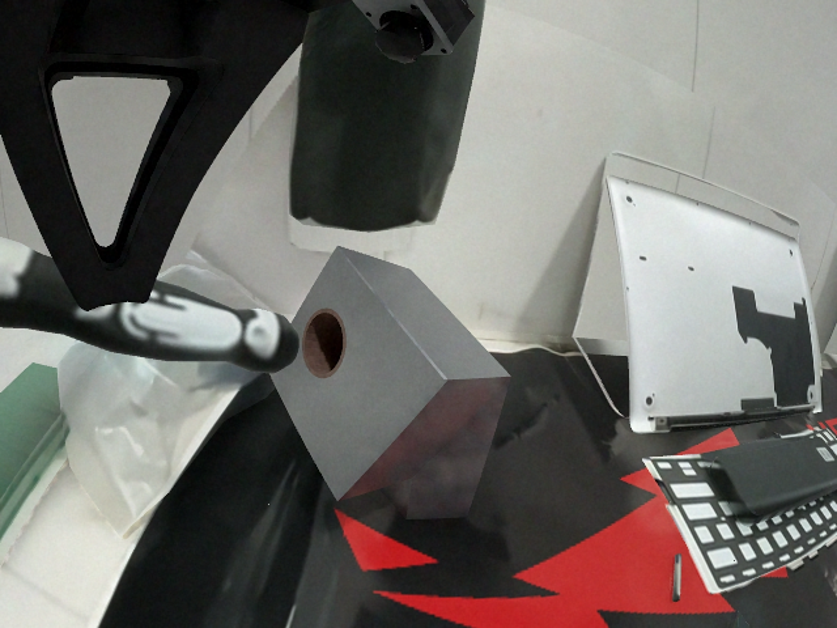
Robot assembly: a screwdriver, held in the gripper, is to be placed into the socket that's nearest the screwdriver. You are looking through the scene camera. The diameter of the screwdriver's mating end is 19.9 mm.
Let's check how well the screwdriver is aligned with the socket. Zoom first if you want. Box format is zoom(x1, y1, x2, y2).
zoom(90, 130, 470, 510)
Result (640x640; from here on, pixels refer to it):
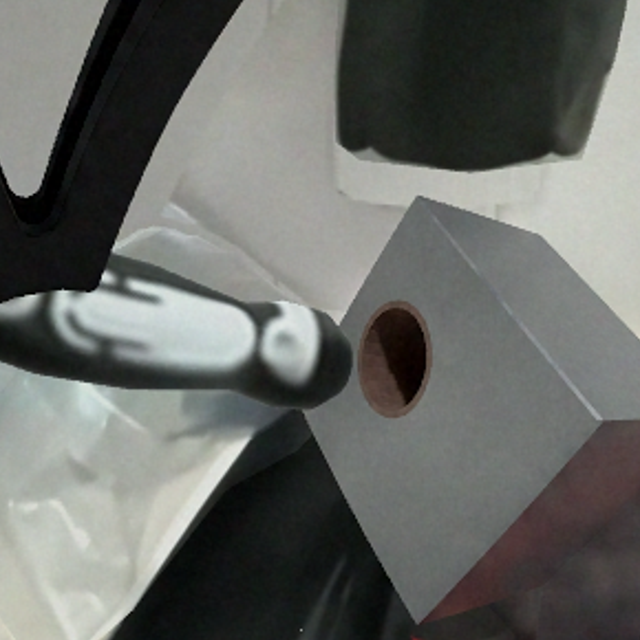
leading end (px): (331, 363)
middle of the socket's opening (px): (392, 359)
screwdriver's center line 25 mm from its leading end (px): (223, 343)
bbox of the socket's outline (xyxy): [361, 307, 426, 410]
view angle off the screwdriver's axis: 53.3°
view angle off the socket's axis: 51.1°
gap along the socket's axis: 15.1 mm
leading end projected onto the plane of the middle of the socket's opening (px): (388, 368)
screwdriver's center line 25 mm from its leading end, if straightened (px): (218, 354)
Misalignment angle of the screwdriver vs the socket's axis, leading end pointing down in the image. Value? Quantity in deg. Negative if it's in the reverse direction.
4.6
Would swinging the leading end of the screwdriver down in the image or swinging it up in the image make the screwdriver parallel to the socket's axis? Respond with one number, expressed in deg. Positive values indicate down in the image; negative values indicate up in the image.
-4.6
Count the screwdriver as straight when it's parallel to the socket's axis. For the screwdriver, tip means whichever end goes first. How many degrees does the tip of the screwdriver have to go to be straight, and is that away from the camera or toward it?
3.2°, toward the camera
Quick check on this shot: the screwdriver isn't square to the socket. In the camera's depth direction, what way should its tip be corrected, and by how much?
Toward the camera, 3.2°
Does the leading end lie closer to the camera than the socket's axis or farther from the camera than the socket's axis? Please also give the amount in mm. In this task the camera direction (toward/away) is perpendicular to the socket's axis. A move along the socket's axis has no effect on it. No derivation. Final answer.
1.0 mm farther
